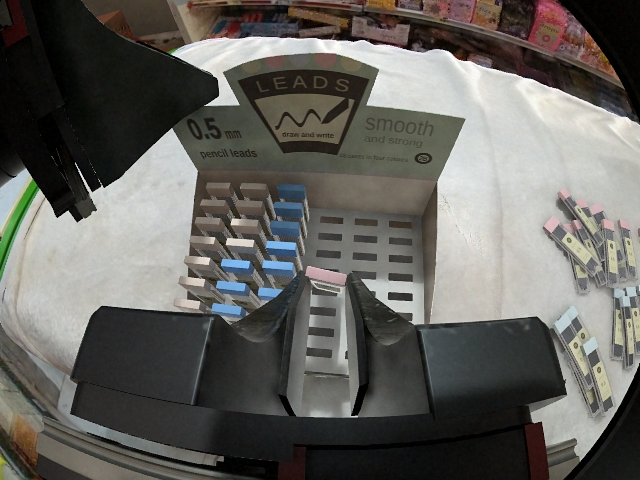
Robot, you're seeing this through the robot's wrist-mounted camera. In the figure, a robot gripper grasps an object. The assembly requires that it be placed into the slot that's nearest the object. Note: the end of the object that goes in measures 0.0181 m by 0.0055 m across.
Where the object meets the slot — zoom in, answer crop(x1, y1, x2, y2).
crop(270, 200, 380, 310)
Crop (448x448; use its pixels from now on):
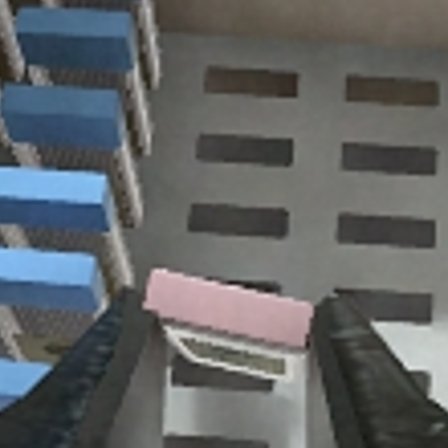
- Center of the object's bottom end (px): (246, 356)
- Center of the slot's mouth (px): (223, 373)
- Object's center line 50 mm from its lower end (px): (235, 328)
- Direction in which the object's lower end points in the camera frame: [0.06, 0.22, 0.97]
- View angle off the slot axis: 17°
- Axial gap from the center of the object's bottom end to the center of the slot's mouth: 8.1 mm
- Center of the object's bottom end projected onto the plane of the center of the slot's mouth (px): (247, 371)

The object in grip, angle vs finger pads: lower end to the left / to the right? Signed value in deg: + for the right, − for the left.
2

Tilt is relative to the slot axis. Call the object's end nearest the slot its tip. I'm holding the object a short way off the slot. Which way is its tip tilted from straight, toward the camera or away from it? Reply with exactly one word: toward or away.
away

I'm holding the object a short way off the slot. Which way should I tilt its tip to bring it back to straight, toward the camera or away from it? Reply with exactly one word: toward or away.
toward

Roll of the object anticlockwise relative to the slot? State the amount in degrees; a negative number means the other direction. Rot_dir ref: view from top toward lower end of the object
-8

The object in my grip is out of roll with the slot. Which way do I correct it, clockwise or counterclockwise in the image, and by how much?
Counterclockwise, by 8°.

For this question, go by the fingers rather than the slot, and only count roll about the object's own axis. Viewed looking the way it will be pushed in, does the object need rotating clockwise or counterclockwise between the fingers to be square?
counterclockwise

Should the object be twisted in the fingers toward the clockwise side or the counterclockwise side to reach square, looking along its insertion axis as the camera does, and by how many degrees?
the counterclockwise side, 12 degrees
